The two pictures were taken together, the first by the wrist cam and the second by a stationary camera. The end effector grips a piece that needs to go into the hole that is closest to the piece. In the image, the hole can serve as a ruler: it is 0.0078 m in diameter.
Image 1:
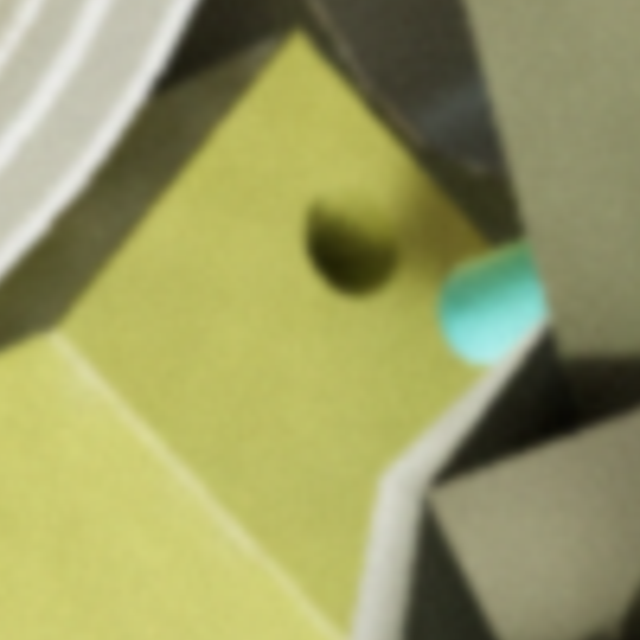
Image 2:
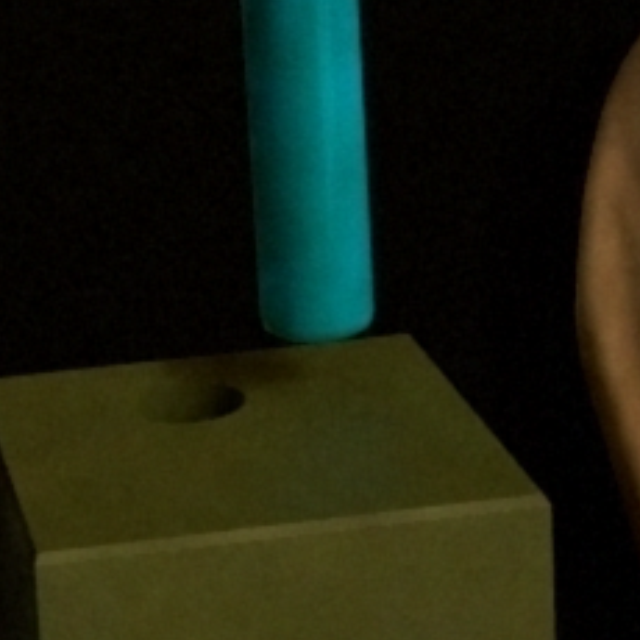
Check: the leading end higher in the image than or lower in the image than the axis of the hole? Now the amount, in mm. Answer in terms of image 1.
7.8 mm lower
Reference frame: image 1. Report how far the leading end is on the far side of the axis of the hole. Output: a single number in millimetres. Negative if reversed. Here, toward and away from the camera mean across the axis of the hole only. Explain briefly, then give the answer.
Image 1: leading end at [473, 317], hole at [351, 241]
Image 2: leading end at [317, 329], hole at [184, 402]
Let g be the gap along the axis, d the offset away from image 1's camera, and s the offset downward in image 1
s ≈ 7.8 mm
In image 1 it looks 5.6 mm out along the axis: 0.63 g + 0.78 d - 0.02 s = 5.6
In image 2 it looks 4.1 mm out along the axis: 0.94 g + 0.32 d - 0.09 s = 4.1
Solving: g = 3.6 mm, d = 4.5 mm
So: +4.5
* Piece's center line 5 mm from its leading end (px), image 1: [517, 299]
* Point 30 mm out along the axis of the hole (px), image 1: [631, 122]
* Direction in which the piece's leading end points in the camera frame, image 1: [-0.61, 0.30, 0.73]
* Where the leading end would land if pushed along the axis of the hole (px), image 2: [320, 383]
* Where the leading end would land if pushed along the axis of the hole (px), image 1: [441, 329]
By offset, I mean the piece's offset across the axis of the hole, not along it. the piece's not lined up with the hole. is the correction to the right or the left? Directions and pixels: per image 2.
to the left
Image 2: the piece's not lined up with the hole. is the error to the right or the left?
to the right
